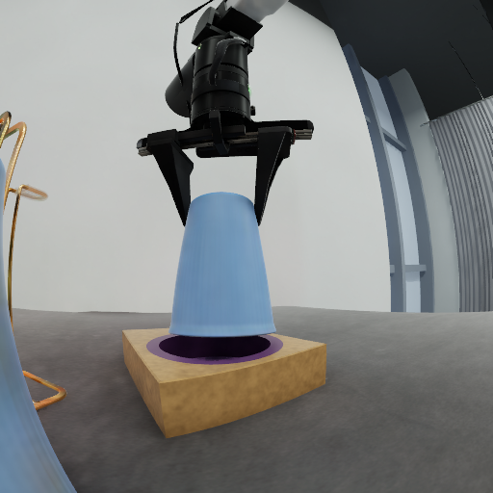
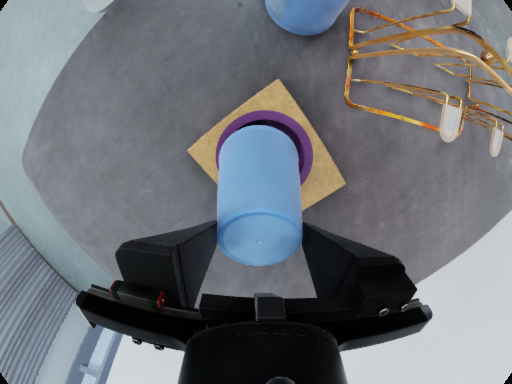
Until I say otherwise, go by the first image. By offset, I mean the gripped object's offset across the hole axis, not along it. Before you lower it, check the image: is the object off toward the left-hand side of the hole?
No
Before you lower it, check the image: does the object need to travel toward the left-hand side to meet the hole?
Yes
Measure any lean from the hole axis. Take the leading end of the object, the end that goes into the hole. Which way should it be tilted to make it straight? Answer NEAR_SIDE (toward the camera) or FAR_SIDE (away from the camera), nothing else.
FAR_SIDE
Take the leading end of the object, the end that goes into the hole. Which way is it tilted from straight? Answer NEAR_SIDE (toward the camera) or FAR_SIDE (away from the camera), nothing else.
NEAR_SIDE
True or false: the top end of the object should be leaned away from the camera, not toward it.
False
